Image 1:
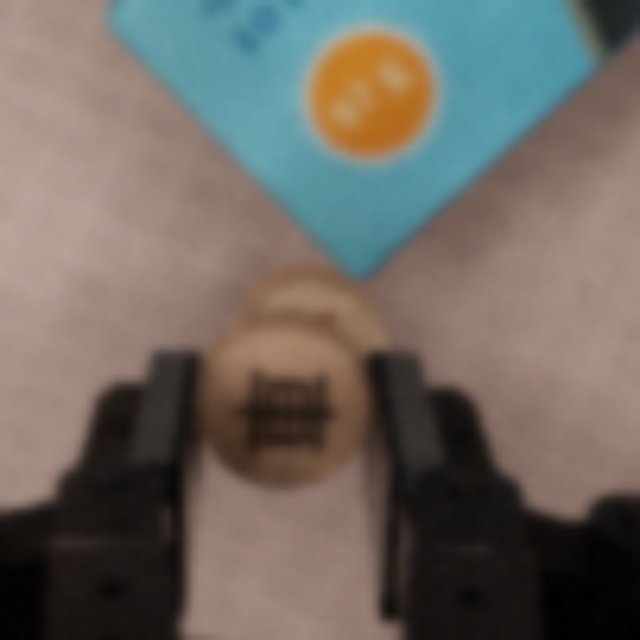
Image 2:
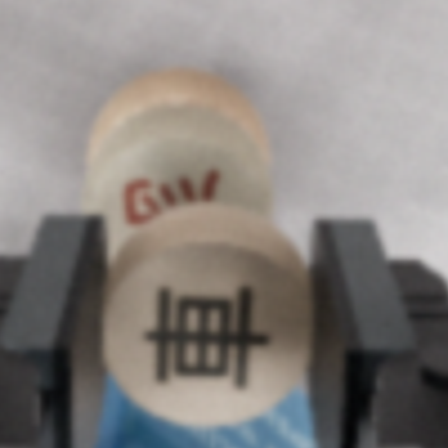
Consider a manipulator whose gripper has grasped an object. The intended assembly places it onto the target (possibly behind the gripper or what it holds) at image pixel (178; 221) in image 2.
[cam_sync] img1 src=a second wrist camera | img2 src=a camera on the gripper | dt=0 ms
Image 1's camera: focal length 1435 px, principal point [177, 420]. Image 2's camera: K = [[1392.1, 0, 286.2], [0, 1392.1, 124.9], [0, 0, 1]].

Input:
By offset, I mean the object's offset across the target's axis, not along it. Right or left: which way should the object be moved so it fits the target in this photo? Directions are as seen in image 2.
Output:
left
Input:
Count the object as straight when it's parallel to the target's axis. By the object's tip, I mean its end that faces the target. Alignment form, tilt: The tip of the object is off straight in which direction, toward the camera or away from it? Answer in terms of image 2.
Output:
The tip is off straight by 5° away from the camera.
